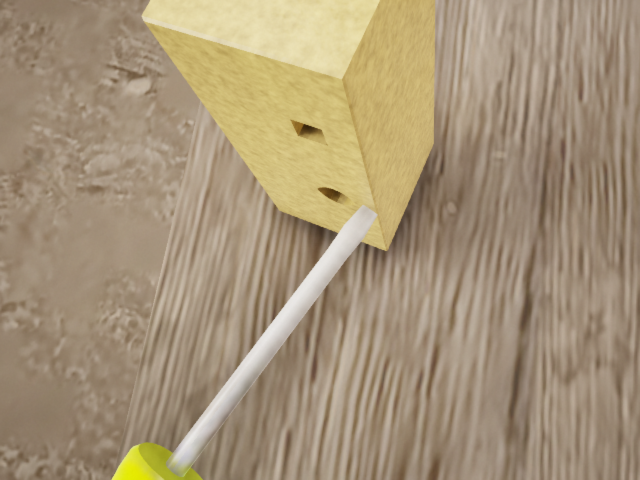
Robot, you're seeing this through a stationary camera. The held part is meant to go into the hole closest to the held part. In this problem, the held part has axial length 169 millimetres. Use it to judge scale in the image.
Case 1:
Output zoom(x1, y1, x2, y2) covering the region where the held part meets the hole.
zoom(260, 140, 470, 350)
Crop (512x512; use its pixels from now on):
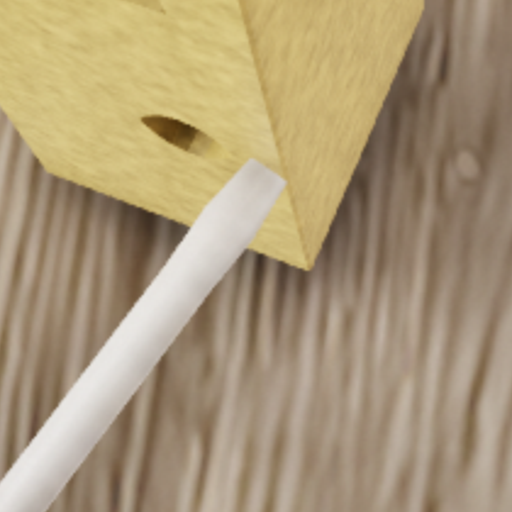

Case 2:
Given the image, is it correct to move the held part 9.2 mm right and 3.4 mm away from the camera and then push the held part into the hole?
Not yet. That move goes the wrong way. Tilt the held part's rear end 13° right, pivoting on its leading end. Shift the held part 9.2 mm left and 3.4 mm away from the camera. Then guide it straight in.
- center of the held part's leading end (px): [268, 170]
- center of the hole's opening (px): [185, 137]
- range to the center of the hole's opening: 14.5 cm
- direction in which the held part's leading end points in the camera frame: [0.60, -0.78, 0.17]

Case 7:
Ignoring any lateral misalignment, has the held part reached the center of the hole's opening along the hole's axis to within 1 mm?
yes
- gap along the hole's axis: 0.5 mm
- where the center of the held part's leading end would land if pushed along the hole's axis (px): [270, 165]
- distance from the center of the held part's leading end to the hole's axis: 9.8 mm
